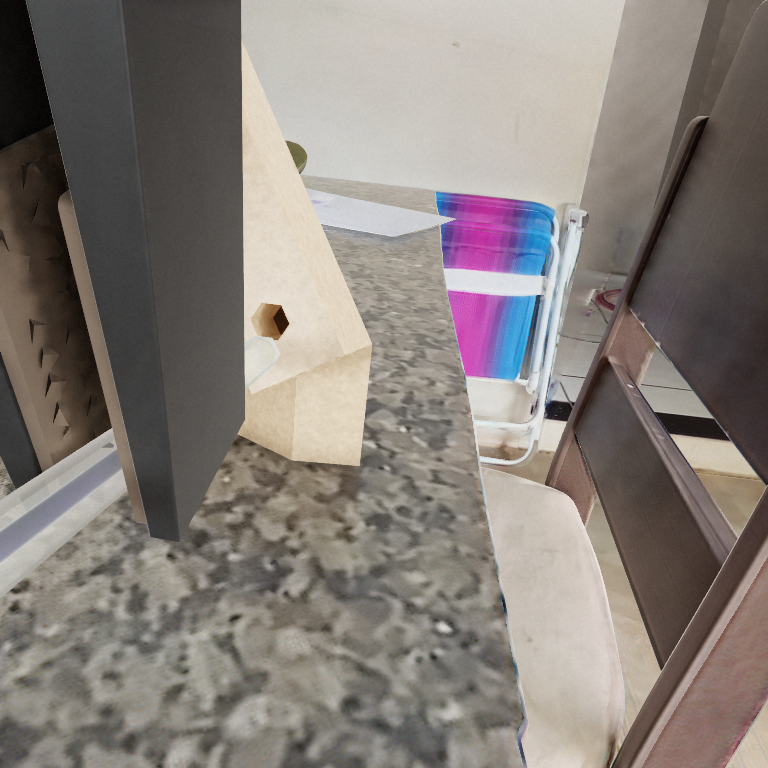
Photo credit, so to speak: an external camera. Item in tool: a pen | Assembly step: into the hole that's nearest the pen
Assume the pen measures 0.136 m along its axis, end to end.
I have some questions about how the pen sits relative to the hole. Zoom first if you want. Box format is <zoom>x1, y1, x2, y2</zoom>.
<zoom>180, 260, 340, 420</zoom>
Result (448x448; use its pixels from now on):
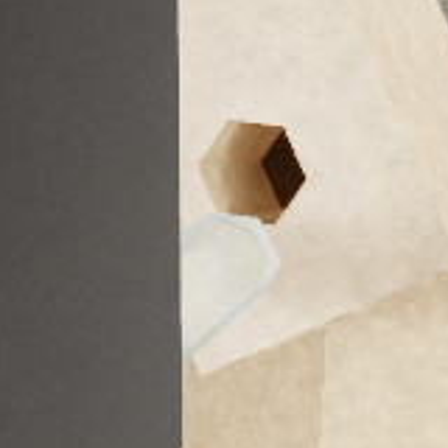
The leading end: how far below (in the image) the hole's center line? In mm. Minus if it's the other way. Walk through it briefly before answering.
Leading end at [234, 256], hole at [251, 172]
Gap along the axis ≈ 2.2 mm
Pushed straight in, it lands at [242, 254]
Its miss has a component of 79.5 px down in the image
Scale that way ≈ 12.19 px/mm
Offset = 79.5 / 12.19 = 6.5 mm
So: 6.5
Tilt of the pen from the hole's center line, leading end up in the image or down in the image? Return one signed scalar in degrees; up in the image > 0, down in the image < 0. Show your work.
Leading end at [234, 256]
10 mm back along its center line: [194, 286]
If it were straight, that would be at [194, 265]
The difference has a component of 20.7 px down in the image
At about 13.13 px/mm, that's 20.7 / 13.13 = 1.6 mm
Its back end leans asin(1.6 / 10) = 9° that way, so its leading end points up in the image
So: 9
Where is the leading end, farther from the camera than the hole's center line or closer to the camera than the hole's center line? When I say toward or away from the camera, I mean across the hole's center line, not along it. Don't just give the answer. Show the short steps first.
Leading end at [234, 256], hole at [251, 172]
Gap along the axis ≈ 2.2 mm
Pushed straight in, it lands at [242, 254]
Its miss has a component of 22.4 px farther from the camera
Scale that way ≈ 11.73 px/mm
Offset = 22.4 / 11.73 = 1.9 mm
So: Farther
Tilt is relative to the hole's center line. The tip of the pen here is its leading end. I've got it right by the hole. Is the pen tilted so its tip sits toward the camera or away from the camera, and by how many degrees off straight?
Tip toward the camera, 2°
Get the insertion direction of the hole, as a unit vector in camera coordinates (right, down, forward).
[0.13, -0.12, 0.99]
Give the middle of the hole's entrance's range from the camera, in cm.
15.6 cm
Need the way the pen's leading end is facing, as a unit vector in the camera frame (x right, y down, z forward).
[0.13, -0.28, 0.95]
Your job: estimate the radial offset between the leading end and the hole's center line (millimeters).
6.8
